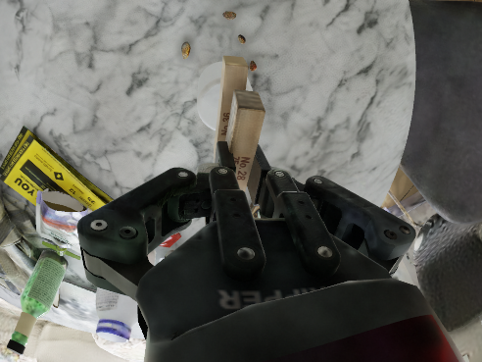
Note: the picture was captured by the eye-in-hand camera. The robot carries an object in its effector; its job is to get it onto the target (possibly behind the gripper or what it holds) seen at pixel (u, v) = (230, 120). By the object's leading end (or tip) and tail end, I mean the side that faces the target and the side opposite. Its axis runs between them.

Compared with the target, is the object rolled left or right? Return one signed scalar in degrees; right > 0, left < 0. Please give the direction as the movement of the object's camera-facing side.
2
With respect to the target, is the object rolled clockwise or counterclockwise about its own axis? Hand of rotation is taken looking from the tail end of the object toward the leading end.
Clockwise
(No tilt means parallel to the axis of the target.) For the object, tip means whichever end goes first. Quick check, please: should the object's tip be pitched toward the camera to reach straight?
No
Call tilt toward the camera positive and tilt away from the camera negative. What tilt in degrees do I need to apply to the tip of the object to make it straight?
-3°
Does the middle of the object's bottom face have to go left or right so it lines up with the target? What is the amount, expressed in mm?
Left, 0.8 mm
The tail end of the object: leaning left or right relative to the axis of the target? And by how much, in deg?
Left, 1 degree
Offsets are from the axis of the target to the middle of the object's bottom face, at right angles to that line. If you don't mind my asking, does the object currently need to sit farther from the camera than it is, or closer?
closer
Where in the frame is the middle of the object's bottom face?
(235, 144)
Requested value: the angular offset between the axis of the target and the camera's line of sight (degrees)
26 degrees
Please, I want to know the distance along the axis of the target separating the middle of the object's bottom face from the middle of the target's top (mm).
12.1 mm
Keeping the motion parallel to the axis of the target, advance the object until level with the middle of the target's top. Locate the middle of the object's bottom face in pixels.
(234, 135)
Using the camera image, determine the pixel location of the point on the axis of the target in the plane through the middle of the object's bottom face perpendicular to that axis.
(232, 128)
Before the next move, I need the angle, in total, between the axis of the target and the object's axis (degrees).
3 degrees
